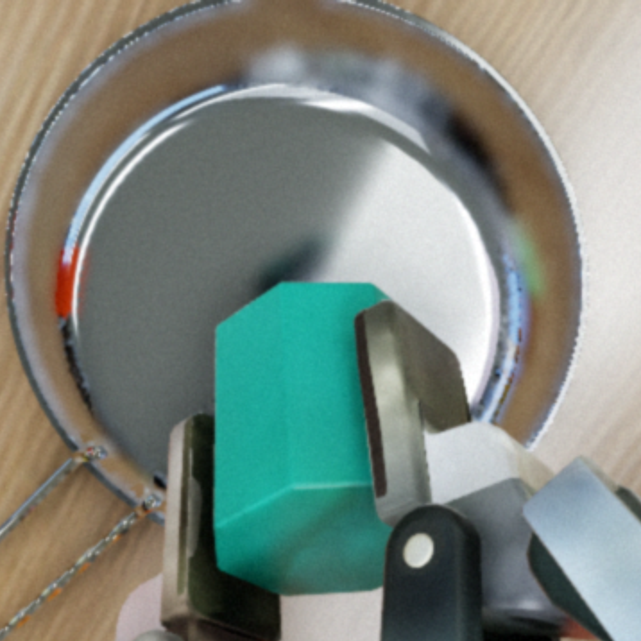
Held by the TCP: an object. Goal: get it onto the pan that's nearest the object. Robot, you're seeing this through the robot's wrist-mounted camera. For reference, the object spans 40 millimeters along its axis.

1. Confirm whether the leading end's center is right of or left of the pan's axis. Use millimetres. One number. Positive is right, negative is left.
+7.2

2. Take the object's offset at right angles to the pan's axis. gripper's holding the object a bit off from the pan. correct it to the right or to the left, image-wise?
to the left

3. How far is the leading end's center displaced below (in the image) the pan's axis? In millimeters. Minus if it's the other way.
+1.4

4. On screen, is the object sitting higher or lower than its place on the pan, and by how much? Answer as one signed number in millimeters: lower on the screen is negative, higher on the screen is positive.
-1.4 mm

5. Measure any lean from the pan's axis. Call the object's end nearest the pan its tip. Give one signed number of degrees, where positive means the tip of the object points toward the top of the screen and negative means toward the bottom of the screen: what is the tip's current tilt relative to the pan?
35.4

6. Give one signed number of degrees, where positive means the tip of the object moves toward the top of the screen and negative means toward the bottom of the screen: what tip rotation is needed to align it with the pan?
-35.4

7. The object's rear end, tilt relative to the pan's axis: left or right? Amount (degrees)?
right, 6.0 deg
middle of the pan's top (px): [290, 323]
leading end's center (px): [319, 351]
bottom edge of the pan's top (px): [297, 522]
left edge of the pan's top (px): [68, 324]
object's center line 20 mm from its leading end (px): [327, 441]
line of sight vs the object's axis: 50.4 deg
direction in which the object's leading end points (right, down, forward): [-0.12, -0.79, 0.60]

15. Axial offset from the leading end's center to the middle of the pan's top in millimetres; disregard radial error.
Unclear from nearly end-on: roughly 15 to 33 mm. A look from the side would help.
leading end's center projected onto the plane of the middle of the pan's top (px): [324, 329]
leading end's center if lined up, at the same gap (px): [280, 344]
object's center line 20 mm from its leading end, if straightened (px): [312, 383]
